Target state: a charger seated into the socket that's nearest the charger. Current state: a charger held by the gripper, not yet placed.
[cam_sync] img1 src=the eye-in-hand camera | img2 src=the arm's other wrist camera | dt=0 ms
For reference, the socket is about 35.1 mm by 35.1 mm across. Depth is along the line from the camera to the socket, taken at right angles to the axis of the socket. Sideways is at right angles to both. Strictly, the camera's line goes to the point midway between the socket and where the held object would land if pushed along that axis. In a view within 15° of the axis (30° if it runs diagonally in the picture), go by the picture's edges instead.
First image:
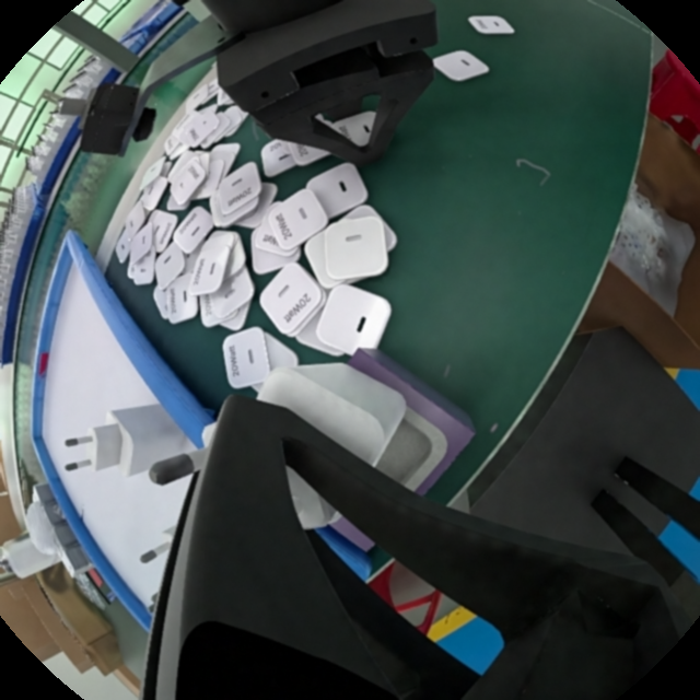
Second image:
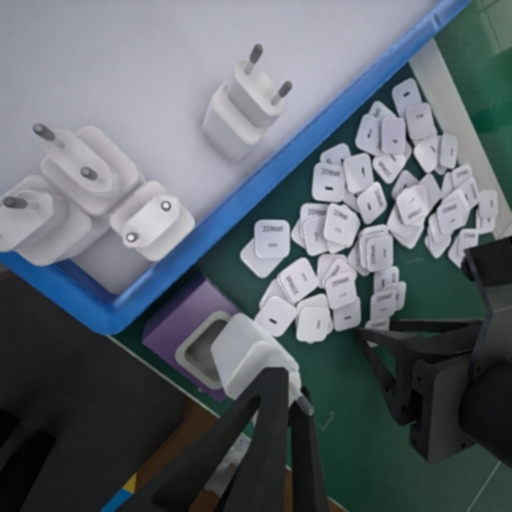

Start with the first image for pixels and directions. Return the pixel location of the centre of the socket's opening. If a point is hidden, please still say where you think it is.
(374, 451)

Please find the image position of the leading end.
(352, 416)

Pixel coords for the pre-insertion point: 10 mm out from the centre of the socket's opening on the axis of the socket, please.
(367, 460)

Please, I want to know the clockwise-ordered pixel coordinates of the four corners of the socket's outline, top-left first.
(363, 388), (439, 444), (383, 508), (315, 456)

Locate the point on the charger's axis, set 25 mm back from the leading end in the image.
(328, 432)

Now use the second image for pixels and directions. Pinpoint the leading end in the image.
(240, 342)

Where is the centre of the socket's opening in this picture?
(218, 350)

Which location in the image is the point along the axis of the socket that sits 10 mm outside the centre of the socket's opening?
(221, 358)

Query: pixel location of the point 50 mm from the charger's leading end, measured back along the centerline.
(268, 386)

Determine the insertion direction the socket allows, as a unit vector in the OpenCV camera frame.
[-0.32, -0.12, 0.94]

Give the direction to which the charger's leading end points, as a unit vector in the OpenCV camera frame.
[-0.33, -0.12, 0.94]

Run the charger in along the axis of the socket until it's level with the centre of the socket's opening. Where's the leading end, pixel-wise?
(240, 340)

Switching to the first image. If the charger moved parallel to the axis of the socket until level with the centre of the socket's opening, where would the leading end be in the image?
(353, 415)

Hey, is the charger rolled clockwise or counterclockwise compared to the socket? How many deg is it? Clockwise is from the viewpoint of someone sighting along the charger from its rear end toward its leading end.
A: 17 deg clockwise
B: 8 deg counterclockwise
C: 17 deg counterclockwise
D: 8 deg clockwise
B

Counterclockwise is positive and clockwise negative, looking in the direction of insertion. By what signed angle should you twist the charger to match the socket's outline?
-8°

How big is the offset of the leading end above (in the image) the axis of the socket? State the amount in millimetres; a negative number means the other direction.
13.8

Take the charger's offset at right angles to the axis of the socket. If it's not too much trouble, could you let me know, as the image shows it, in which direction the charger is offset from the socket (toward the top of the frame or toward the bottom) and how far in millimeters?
Toward the top of the frame, 13.8 mm

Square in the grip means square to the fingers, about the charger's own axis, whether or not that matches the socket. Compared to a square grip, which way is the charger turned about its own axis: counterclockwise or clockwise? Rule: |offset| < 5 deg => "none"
counterclockwise

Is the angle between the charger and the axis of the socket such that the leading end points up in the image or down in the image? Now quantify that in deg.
0 deg

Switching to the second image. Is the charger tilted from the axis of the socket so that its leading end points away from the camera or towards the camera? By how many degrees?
0 deg
